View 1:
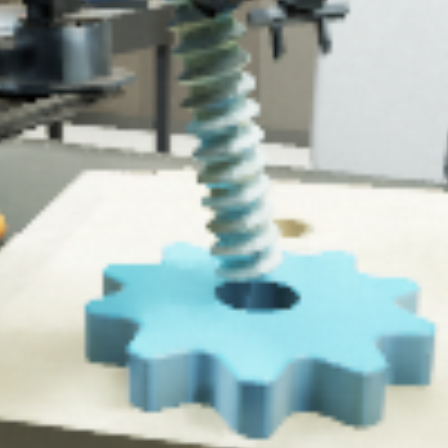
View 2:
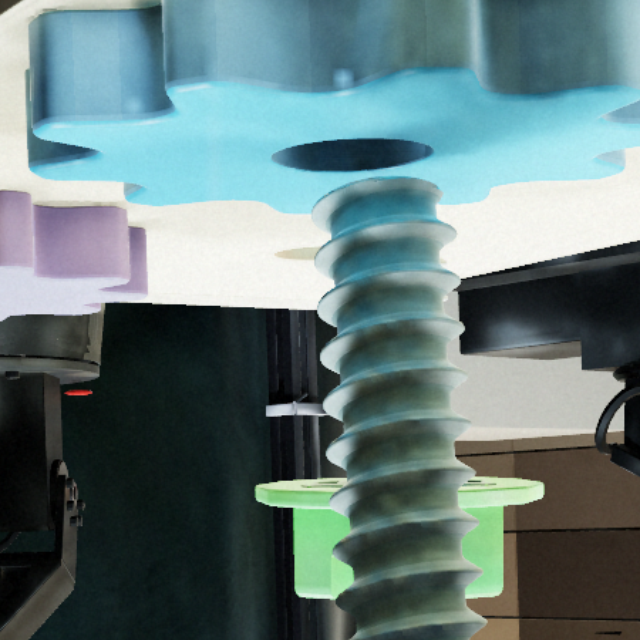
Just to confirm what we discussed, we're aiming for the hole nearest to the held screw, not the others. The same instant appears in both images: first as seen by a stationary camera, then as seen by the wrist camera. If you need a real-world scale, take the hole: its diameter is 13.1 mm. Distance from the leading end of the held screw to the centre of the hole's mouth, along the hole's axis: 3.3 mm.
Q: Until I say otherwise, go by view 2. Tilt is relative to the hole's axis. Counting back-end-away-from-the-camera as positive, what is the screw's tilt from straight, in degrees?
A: -11.4 degrees
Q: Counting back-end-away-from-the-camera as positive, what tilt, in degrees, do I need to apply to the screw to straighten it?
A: 11.4 degrees
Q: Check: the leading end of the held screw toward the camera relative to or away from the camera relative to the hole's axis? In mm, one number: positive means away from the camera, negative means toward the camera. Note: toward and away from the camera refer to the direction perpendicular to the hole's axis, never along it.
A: 0
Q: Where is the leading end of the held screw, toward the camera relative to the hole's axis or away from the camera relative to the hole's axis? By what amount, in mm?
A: 0 mm
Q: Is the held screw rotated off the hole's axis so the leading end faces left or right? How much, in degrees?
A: Left, 1.9 deg
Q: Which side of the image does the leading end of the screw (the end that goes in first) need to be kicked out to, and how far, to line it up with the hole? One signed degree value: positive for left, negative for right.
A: -1.9°
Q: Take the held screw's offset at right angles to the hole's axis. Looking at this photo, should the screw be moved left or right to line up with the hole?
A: It should be moved left.
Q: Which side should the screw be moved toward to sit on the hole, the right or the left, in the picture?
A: left
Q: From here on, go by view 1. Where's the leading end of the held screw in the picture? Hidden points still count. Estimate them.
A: (250, 270)
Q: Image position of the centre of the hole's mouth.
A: (257, 294)
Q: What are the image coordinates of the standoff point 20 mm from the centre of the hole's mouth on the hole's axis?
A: (261, 170)
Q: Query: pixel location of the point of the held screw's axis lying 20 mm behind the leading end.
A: (228, 151)
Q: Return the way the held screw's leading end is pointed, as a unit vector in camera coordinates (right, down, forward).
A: [0.19, 0.95, 0.26]
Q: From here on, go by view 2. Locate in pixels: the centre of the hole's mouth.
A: (352, 156)
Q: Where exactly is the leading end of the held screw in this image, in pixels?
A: (375, 195)
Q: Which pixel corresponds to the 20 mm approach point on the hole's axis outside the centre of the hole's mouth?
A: (360, 400)
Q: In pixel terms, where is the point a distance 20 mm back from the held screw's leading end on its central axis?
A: (392, 432)
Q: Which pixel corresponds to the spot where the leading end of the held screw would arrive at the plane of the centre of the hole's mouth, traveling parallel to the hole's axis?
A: (374, 154)
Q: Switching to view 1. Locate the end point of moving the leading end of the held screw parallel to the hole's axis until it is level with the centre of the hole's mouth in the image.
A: (249, 290)
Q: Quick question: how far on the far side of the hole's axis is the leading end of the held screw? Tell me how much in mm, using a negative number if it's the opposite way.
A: 1
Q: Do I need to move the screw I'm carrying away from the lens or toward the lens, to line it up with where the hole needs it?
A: I need to move it toward the lens.
